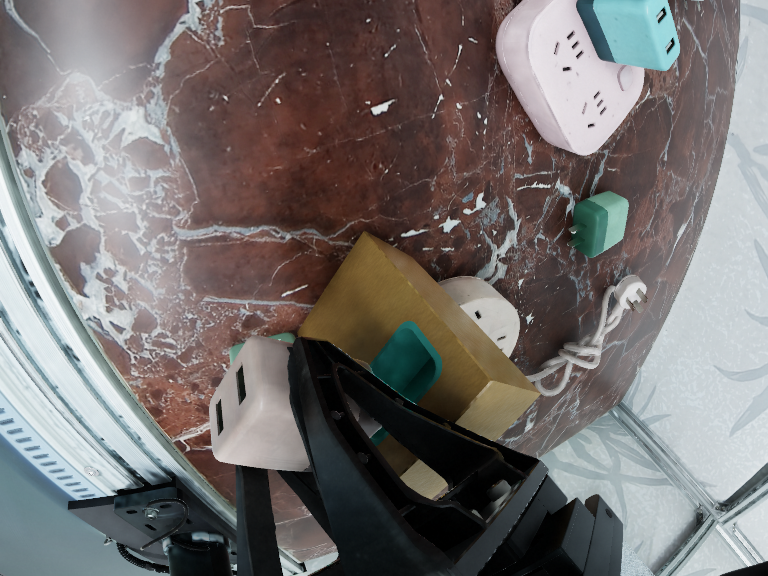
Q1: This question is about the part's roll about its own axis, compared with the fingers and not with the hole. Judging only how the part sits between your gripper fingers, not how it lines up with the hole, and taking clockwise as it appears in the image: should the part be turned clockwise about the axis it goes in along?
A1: No
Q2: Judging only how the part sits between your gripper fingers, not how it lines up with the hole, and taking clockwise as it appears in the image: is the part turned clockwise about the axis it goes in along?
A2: Yes
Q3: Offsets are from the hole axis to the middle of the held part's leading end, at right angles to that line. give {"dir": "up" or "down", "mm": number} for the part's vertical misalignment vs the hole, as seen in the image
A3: {"dir": "down", "mm": 15.6}
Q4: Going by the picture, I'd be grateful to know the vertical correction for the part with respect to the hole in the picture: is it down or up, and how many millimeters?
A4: Up, 15.6 mm
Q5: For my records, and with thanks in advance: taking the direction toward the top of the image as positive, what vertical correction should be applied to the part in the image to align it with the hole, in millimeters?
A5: +15.6 mm
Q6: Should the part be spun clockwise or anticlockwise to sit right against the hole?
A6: anticlockwise
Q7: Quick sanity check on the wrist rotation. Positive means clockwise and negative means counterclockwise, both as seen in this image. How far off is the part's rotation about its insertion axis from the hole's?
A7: 7°
